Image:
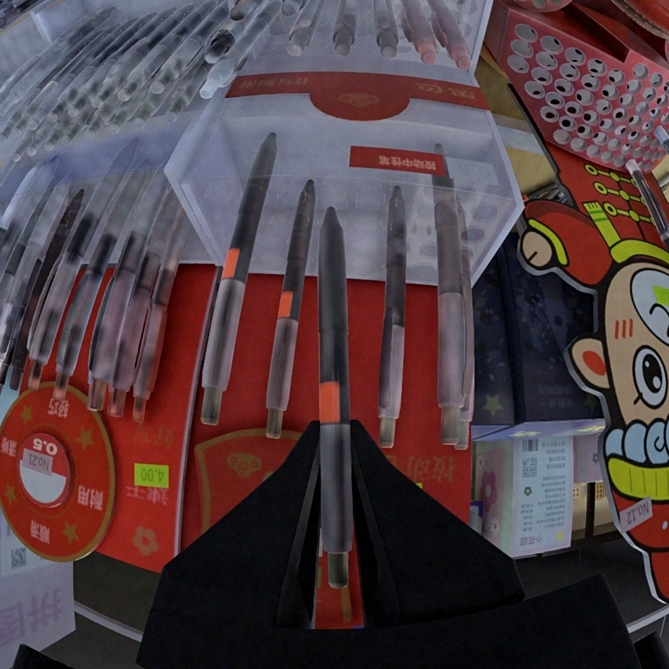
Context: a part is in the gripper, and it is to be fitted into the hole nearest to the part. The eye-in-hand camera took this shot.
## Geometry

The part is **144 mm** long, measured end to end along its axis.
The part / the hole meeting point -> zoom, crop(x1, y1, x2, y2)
crop(270, 160, 370, 260)
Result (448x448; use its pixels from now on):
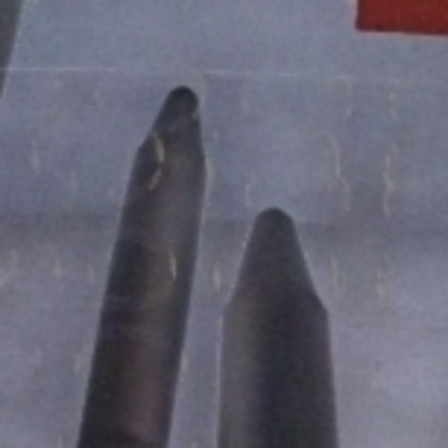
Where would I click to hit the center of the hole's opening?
[272, 168]
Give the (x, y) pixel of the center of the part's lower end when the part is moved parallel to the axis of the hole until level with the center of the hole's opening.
[276, 185]
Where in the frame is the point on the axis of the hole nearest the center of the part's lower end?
[268, 198]
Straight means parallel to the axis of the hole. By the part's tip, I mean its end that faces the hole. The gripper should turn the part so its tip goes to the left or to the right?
So the tip goes to the right.
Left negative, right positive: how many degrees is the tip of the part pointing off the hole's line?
-6°
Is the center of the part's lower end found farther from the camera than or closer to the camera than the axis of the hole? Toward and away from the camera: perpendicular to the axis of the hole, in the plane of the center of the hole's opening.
farther
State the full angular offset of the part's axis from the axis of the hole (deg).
6
